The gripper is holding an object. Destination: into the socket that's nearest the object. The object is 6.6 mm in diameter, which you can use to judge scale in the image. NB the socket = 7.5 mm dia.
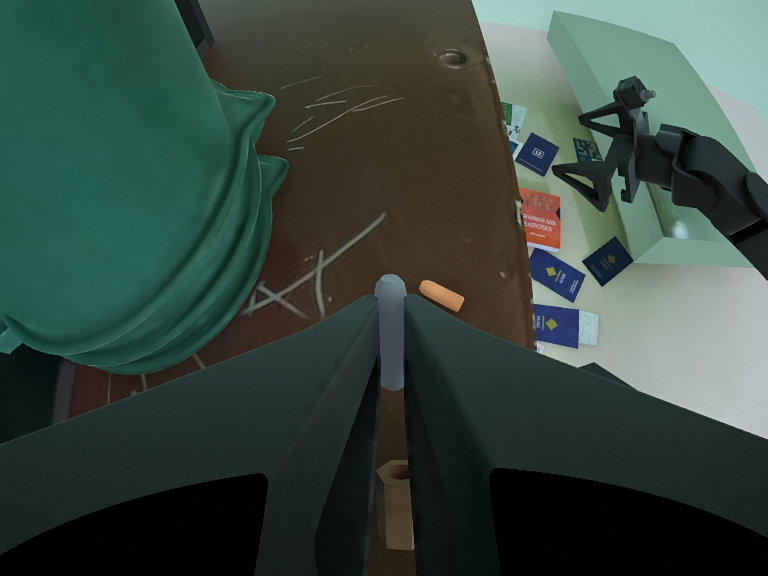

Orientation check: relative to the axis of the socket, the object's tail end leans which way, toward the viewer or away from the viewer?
toward

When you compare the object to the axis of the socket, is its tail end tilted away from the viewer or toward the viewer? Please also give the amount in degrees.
toward, 23°

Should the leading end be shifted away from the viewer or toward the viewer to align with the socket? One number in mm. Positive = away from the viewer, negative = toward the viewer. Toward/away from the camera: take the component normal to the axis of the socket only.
+0.3

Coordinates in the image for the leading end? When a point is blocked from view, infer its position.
(393, 382)

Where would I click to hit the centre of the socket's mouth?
(401, 471)

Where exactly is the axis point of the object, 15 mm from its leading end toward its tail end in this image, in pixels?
(391, 331)

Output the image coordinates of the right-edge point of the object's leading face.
(407, 382)

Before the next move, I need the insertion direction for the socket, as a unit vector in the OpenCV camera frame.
[0.03, 1.00, 0.08]

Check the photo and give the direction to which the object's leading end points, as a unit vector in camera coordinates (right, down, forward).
[0.04, 0.88, 0.47]

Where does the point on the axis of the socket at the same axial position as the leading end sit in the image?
(399, 382)

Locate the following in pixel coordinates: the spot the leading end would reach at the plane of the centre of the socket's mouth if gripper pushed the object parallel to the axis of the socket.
(395, 472)
